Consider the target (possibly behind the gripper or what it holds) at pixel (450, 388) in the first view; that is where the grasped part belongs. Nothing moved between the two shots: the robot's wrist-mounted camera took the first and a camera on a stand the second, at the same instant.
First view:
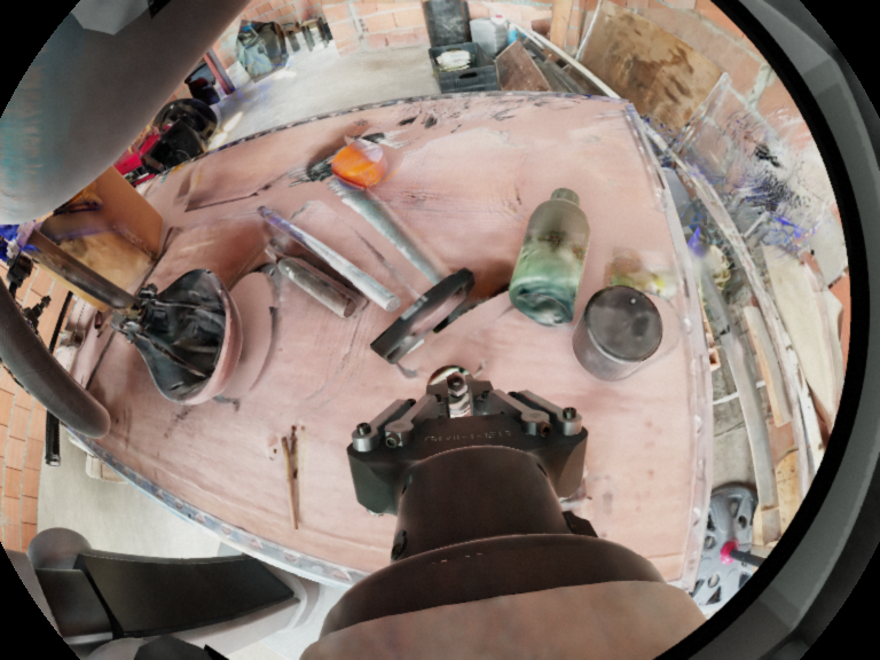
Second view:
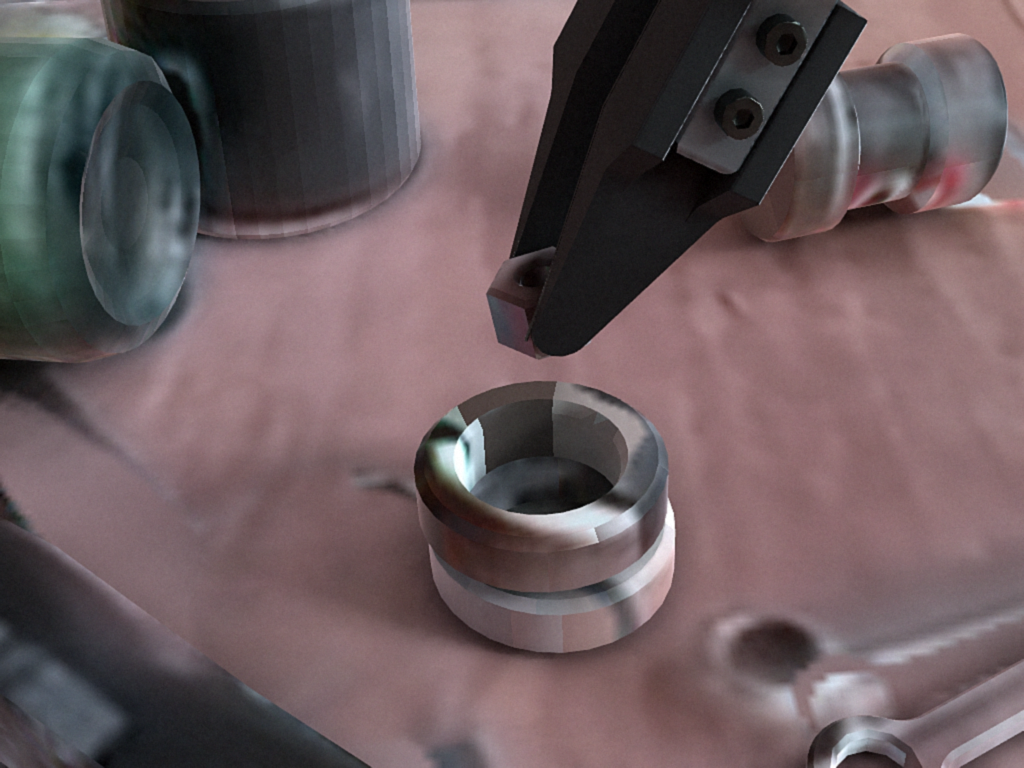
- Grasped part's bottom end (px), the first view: (456,386)
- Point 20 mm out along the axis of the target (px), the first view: (447,381)
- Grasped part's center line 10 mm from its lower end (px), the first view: (456,381)
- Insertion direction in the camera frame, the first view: [0.14, 0.39, 0.91]
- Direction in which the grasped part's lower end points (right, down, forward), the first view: [0.04, 0.53, 0.85]
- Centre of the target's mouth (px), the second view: (540,454)
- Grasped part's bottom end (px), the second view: (552,331)
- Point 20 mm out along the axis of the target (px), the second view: (536,347)
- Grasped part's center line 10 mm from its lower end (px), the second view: (539,272)
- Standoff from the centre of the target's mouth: 17.8 mm
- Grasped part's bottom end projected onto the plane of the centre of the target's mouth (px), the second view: (554,425)
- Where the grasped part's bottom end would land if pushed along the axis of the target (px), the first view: (458,392)

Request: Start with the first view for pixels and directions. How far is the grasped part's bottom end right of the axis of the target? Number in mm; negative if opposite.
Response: 6.1

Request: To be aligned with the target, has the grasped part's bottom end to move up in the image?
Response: Yes

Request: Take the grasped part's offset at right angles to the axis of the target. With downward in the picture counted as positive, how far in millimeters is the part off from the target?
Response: +3.3 mm

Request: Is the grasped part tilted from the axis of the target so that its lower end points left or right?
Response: Left

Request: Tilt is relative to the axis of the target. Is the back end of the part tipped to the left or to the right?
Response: right

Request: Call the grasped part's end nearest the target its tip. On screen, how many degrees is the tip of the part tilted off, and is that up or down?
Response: 8°, down

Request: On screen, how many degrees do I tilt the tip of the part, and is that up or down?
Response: 8°, up
